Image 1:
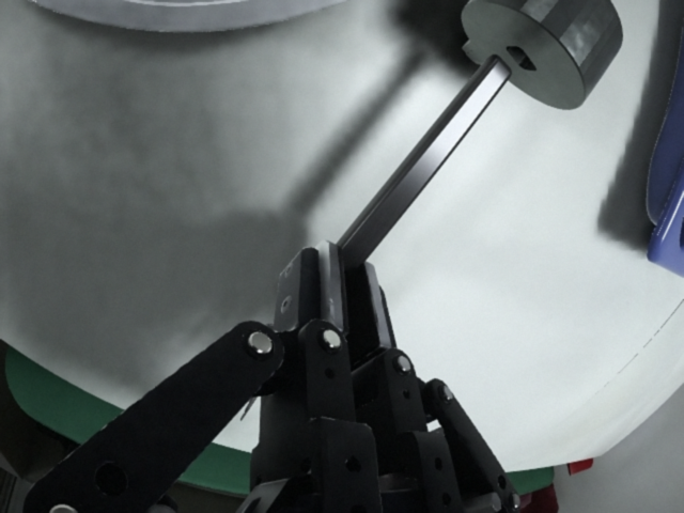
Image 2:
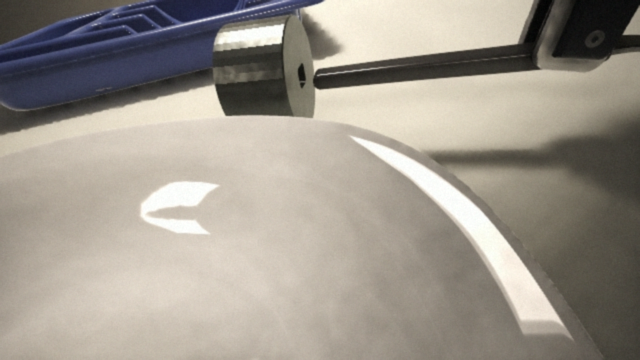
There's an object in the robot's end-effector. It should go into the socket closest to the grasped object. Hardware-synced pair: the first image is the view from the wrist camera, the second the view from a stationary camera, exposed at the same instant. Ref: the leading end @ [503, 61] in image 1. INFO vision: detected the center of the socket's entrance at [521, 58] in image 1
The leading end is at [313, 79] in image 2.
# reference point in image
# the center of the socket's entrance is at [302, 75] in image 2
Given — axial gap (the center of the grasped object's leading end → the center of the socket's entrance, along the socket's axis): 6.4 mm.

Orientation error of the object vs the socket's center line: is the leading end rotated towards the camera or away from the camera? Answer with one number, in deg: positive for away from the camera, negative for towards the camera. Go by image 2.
-1
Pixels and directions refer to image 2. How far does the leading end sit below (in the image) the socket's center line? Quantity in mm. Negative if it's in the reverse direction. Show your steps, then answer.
Leading end at [313, 79], socket at [302, 75]
Gap along the axis ≈ 6.4 mm
Pushed straight in, it lands at [300, 81]
Its miss has a component of 5.1 px down in the image
Scale that way ≈ 2.27 px/mm
Offset = 5.1 / 2.27 = 2.2 mm
So: 2.2
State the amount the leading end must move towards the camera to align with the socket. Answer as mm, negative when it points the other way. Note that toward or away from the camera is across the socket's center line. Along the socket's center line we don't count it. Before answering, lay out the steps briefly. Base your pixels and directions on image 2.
Image 2: leading end at [313, 79], socket at [302, 75]
Image 1: leading end at [503, 61], socket at [521, 58]
Let g be the gap along the axis, d the offset away from image 2's camera, and s the offset downward in image 2
s ≈ 2.2 mm
In image 2 it looks 5.2 mm out along the axis: 0.96 g + 0.27 d = 5.2
In image 1 it looks -3.9 mm across the axis (right is positive): 0.66 d - 0.75 s = -3.9
Solving: g = 6.4 mm, d = -3.4 mm
So: -3.4
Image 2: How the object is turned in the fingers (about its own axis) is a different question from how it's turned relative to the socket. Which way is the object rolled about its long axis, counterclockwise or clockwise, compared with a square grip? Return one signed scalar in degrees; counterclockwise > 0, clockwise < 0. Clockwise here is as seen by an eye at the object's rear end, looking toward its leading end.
8
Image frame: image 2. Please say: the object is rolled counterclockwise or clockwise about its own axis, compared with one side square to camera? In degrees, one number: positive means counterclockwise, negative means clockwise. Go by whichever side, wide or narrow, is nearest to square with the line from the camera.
26
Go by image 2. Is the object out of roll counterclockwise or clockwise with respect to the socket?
Counterclockwise
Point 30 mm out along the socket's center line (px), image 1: [471, 118]
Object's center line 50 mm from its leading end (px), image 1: [415, 171]
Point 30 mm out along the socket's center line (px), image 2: [366, 69]
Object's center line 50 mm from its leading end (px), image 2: [429, 68]
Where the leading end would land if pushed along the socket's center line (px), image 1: [512, 49]
